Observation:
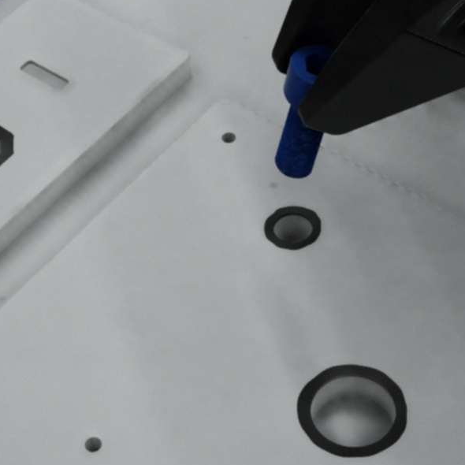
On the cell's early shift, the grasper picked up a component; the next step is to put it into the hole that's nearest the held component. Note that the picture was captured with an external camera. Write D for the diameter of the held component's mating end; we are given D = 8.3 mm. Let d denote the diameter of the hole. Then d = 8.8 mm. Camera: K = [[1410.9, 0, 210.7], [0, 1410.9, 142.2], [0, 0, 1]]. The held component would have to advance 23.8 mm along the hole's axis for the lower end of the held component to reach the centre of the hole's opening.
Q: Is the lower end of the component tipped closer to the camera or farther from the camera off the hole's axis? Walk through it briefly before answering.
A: Lower end at (293, 164)
20 mm back along its center line: (312, 96)
If it were straight, that would be at (291, 97)
The difference has a component of 2.8 px farther from the camera
At about 3.52 px/mm, that's 2.8 / 3.52 = 0.8 mm
Its back end leans asin(0.8 / 20) = 2° that way, so its lower end points closer to the camera
Final answer: closer

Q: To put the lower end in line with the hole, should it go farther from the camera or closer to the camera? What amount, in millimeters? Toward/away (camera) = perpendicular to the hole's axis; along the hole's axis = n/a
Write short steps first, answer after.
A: Lower end at (293, 164), hole at (293, 227)
Gap along the axis ≈ 23.8 mm
Pushed straight in, it lands at (295, 236)
Its miss has a component of 8.9 px closer to the camera
Scale that way ≈ 3.45 px/mm
Offset = 8.9 / 3.45 = 2.6 mm
Final answer: farther, 2.6 mm

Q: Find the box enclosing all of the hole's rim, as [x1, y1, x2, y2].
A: [273, 212, 312, 242]

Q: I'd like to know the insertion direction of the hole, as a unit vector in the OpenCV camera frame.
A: [0.06, 0.68, 0.73]

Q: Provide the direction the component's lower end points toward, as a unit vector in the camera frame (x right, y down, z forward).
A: [-0.16, 0.70, 0.69]

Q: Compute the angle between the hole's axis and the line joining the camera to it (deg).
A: 40°
